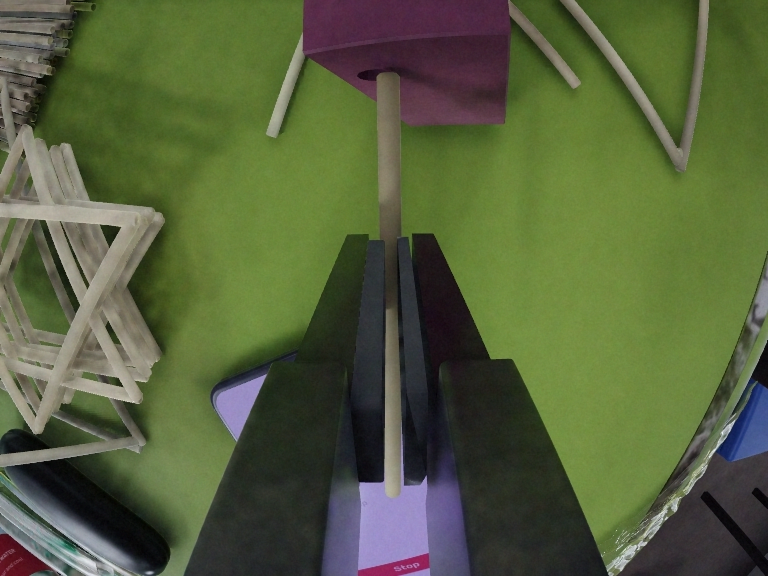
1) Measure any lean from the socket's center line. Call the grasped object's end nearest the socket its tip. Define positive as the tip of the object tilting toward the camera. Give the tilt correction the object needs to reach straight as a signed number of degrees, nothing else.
-5.2
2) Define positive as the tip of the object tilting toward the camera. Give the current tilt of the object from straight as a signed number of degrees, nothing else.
5.2
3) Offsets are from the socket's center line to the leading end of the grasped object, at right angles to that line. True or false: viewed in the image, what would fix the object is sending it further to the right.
False
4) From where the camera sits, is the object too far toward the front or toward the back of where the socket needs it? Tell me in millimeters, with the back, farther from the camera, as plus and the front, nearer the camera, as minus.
-5 mm
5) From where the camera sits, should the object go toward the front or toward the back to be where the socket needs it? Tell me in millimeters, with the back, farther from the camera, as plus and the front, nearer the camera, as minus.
+5 mm
